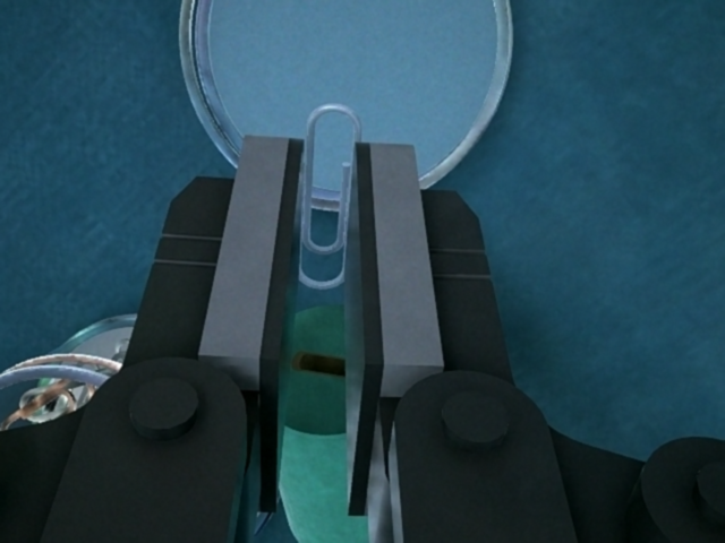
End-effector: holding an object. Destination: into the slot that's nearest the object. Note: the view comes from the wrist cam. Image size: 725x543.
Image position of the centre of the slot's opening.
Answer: (331, 365)
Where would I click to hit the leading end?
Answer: (320, 288)
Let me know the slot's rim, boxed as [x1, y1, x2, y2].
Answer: [297, 353, 365, 378]
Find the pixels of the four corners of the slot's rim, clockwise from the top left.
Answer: (302, 353), (365, 363), (360, 378), (297, 368)
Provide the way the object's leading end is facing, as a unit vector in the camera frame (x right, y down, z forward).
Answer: [-0.07, 0.75, 0.65]
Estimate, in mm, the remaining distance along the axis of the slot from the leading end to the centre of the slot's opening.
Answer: 11.8 mm
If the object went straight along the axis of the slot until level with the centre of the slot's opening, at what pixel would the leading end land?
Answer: (328, 342)
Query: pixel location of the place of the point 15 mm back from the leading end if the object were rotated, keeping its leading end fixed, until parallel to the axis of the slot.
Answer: (307, 205)
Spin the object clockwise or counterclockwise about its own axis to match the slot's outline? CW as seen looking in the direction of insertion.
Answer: clockwise
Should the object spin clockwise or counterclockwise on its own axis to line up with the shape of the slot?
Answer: clockwise
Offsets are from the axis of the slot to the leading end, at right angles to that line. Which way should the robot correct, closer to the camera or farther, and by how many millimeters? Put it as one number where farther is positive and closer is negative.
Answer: -4.2 mm
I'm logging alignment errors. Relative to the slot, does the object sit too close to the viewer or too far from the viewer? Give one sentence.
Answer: It sits too far from the viewer.
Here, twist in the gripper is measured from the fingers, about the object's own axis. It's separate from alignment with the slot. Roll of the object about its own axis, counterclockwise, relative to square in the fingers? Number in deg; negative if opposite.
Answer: -1
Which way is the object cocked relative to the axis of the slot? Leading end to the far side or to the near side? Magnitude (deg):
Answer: 5° to the near side
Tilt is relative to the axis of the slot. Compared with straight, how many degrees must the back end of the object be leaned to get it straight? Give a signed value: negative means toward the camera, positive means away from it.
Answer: -5°
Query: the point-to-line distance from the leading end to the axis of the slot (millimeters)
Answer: 4.2
